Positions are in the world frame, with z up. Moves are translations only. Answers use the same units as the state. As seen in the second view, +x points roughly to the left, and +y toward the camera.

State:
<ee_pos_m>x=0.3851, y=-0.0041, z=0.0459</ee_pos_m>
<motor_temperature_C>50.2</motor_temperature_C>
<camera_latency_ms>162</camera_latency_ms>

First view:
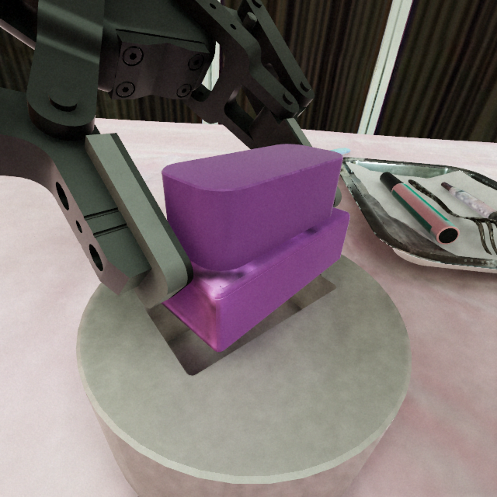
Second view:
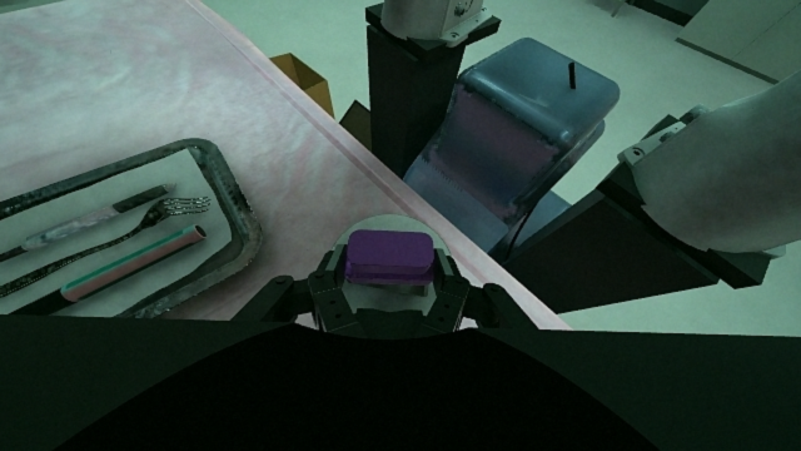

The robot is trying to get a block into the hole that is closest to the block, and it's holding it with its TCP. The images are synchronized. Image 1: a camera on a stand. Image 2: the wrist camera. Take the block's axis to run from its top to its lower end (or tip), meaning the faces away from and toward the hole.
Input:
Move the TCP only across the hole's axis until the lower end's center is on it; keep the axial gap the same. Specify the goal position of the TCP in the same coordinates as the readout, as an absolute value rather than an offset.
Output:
x=0.3832, y=-0.0022, z=0.0459
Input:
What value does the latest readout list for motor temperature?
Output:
50.2 C
